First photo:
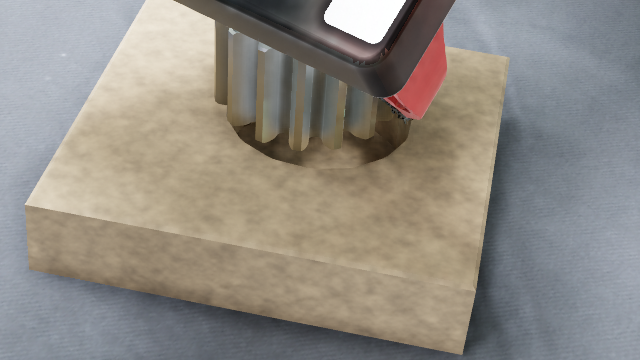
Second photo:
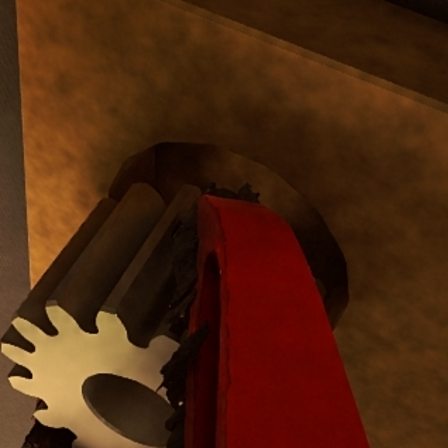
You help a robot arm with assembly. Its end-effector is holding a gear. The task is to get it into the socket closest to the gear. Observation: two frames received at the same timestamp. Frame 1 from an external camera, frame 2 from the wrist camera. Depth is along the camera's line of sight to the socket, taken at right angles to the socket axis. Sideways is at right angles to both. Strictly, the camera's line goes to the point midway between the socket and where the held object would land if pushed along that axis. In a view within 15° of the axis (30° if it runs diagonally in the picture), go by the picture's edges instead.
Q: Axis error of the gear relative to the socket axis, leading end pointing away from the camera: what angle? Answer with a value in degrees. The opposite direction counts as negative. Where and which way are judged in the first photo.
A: 4

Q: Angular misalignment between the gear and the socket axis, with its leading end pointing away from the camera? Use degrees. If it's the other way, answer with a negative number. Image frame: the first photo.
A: 4

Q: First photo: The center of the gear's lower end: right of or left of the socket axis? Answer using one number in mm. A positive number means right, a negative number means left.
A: -3.3

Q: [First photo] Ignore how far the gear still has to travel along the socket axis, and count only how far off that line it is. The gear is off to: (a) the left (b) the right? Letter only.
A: a

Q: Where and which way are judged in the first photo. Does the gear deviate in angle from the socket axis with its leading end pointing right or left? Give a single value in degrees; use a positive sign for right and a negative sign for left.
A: 1

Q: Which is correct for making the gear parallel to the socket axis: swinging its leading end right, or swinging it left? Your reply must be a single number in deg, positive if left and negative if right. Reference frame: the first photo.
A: 1

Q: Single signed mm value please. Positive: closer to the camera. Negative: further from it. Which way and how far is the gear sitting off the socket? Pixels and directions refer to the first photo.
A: -1.1

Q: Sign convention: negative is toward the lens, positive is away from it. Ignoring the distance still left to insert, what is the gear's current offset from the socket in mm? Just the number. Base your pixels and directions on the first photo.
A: 1.1
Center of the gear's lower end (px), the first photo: (306, 91)
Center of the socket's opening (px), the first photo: (319, 111)
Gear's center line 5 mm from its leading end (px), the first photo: (307, 74)
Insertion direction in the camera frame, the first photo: [-0.09, 0.78, 0.62]
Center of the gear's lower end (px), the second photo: (203, 284)
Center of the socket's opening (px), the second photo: (222, 254)
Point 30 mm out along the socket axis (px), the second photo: (123, 394)
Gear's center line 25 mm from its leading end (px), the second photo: (132, 410)
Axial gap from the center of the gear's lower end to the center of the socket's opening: 4.4 mm
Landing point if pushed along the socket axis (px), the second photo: (216, 267)
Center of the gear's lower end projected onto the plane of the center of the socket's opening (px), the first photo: (304, 107)
